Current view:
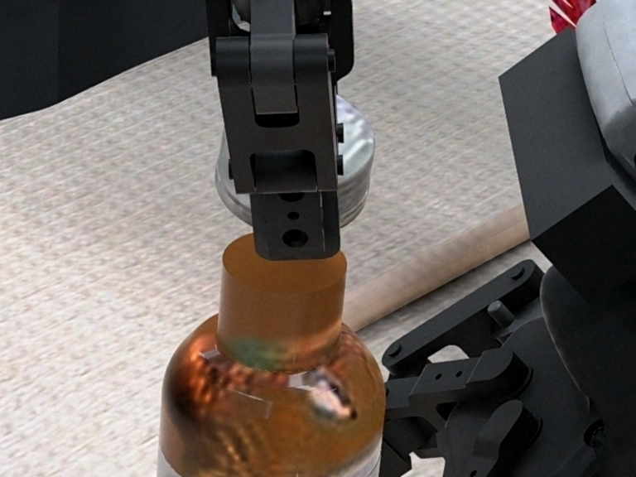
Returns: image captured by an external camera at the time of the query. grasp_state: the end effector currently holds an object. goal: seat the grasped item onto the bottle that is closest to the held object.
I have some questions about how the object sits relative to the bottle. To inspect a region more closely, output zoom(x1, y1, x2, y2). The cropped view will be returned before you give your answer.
zoom(190, 110, 460, 380)
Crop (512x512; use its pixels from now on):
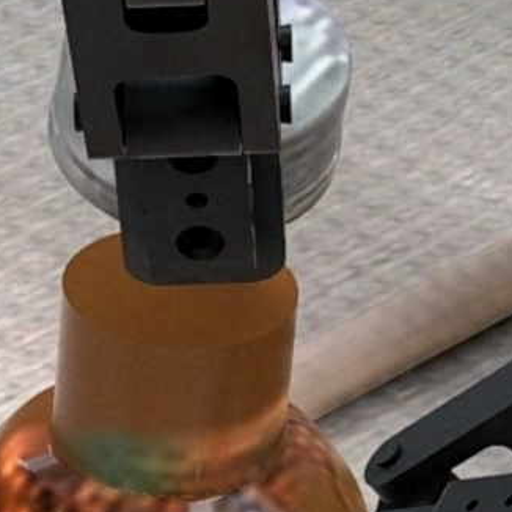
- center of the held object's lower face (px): [192, 140]
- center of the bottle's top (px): [180, 285]
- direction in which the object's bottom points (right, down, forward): [-0.12, 0.71, 0.70]
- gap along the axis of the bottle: 26 mm
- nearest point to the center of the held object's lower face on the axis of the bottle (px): [191, 126]
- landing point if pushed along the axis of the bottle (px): [182, 300]
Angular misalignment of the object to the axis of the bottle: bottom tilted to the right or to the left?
left
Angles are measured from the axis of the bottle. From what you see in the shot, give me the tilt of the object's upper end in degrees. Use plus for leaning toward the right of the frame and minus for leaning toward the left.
4°
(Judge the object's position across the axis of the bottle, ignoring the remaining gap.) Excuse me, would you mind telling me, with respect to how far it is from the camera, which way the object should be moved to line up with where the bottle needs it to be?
Farther from the camera
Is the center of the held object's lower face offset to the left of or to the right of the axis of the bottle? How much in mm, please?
0 mm
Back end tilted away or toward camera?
toward
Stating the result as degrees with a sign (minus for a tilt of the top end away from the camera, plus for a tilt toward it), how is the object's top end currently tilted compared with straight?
+14°
